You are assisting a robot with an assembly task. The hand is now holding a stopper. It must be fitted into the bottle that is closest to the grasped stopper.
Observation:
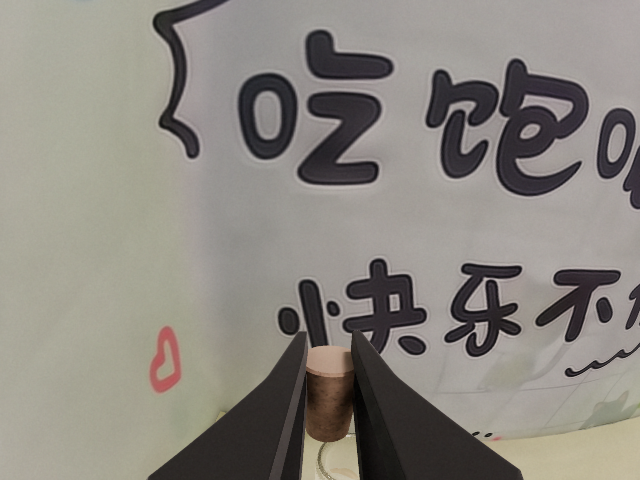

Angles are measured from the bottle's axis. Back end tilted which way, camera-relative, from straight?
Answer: Away from the camera.
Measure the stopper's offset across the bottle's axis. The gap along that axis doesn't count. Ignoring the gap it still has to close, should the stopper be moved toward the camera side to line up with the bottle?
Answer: Yes
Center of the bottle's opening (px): (349, 457)
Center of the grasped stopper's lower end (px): (327, 430)
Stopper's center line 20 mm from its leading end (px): (329, 389)
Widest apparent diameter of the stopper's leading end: 43 px
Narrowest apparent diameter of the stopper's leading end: 26 px
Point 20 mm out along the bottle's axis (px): (355, 439)
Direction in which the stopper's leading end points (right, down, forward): [-0.03, 0.99, 0.11]
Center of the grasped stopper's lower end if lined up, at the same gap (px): (354, 440)
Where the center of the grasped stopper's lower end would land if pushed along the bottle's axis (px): (325, 448)
